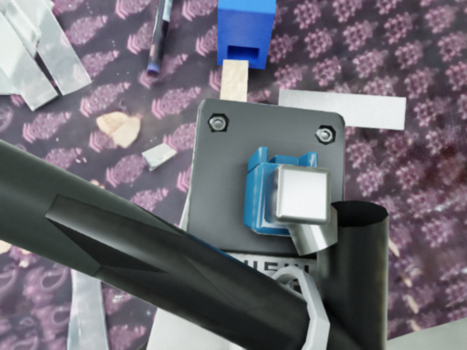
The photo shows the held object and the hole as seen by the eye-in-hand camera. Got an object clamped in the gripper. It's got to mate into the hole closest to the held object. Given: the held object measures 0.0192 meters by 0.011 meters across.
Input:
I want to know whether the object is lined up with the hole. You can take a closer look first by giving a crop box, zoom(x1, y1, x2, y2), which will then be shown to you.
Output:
zoom(180, 20, 280, 120)
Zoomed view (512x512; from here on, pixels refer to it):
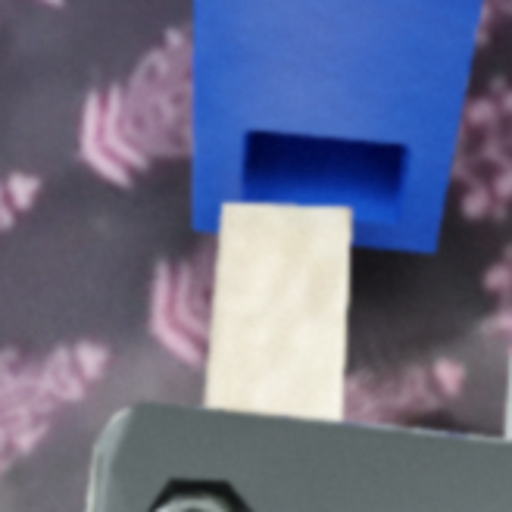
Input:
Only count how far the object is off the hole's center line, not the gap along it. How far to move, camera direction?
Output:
8.1 mm toward the camera.
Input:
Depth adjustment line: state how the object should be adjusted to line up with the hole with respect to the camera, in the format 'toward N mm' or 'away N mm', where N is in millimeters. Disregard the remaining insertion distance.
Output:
toward 8.1 mm
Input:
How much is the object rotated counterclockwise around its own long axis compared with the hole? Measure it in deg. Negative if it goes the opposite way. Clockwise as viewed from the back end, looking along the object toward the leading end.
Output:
3
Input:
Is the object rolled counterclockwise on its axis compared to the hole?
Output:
Yes
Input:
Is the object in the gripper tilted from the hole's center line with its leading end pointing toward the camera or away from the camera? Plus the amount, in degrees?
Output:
Away, 1°
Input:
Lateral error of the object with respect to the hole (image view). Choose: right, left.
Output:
Left
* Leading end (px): (287, 229)
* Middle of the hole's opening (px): (323, 178)
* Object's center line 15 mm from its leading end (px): (281, 307)
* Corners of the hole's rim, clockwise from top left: (243, 129), (412, 145), (399, 224), (240, 209)
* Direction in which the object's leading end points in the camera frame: [0.06, -0.91, 0.42]
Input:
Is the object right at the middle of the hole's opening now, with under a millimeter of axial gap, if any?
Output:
No
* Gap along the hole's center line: 2.9 mm
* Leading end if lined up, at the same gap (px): (322, 193)
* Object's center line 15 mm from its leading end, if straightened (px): (279, 308)
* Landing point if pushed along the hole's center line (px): (288, 214)
